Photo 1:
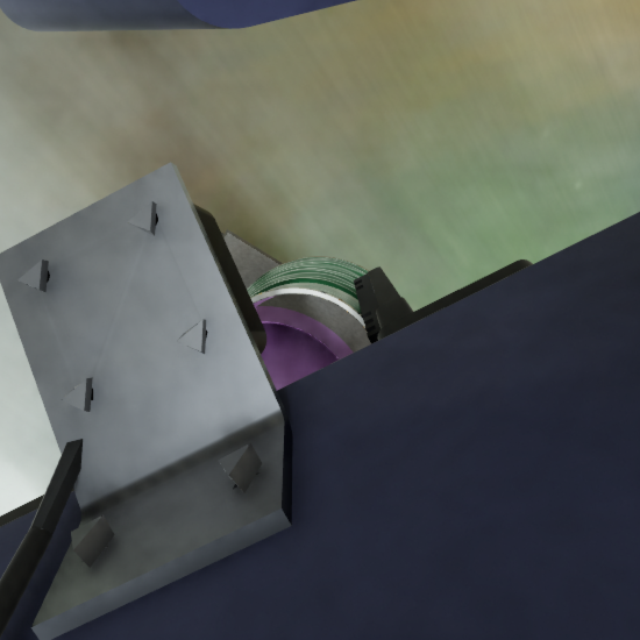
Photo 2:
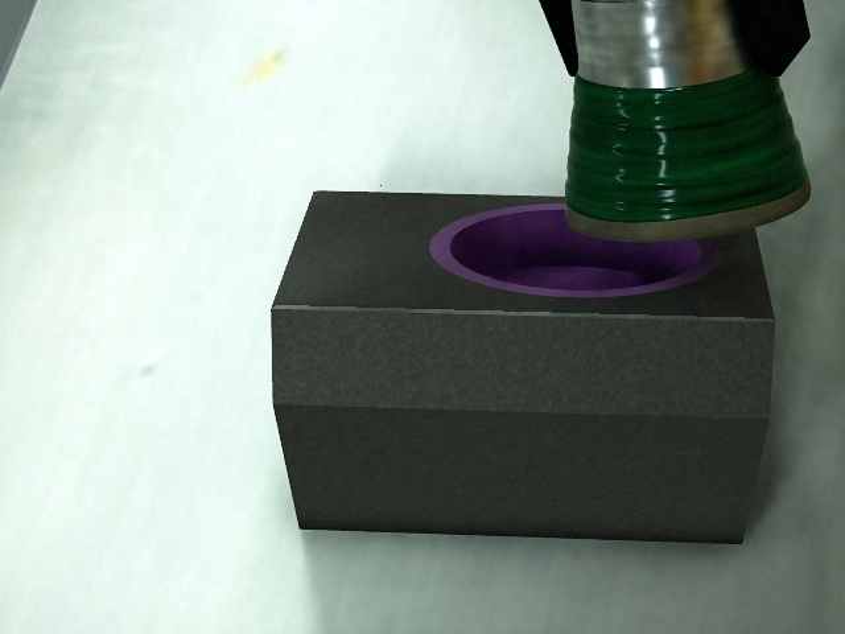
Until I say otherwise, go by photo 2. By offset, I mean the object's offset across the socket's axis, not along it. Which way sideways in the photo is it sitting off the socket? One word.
right
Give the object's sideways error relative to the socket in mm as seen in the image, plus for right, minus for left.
+26.3 mm
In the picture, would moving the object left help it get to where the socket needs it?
Yes
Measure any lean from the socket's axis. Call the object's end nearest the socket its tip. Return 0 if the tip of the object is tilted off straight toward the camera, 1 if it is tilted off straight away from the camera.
0
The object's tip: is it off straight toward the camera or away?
Toward, by 2°.
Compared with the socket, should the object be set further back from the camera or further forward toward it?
Further back
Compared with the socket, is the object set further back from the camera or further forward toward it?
Further forward
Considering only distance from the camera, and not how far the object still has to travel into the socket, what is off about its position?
It is too close to the camera
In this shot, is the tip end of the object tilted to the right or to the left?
It's tilted to the right.
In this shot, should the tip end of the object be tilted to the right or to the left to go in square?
It should be tilted to the left.
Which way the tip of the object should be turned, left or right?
It should be turned to the left.
